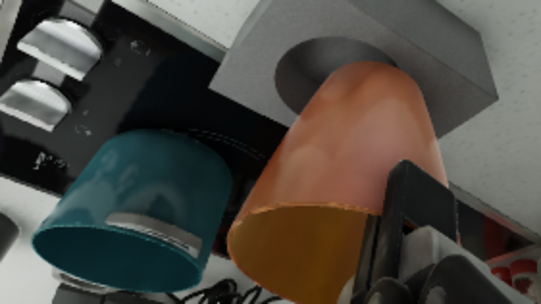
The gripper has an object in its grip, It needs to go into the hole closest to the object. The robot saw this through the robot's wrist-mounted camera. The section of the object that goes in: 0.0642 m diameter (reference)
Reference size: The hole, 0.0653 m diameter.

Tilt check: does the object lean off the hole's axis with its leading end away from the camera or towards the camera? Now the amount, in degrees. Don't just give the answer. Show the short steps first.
Leading end at (372, 98)
50 mm back along its center line: (356, 190)
If it were straight, that would be at (366, 194)
The difference has a component of 2.0 px towards the camera
At about 1.35 px/mm, that's 2.0 / 1.35 = 1.5 mm
Its rear end leans asin(1.5 / 50) = 2° that way, so its leading end points away from the camera
Answer: Away, 2°
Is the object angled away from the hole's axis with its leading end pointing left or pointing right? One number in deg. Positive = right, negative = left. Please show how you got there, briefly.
Leading end at (372, 98)
50 mm back along its center line: (356, 190)
If it were straight, that would be at (366, 194)
The difference has a component of 10.0 px left
At about 2.54 px/mm, that's 10.0 / 2.54 = 3.9 mm
Its rear end leans asin(3.9 / 50) = 4° that way, so its leading end points right
Answer: 4
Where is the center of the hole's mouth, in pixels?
(339, 87)
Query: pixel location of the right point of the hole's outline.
(404, 94)
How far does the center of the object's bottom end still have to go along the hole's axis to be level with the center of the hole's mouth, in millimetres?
2.5 mm
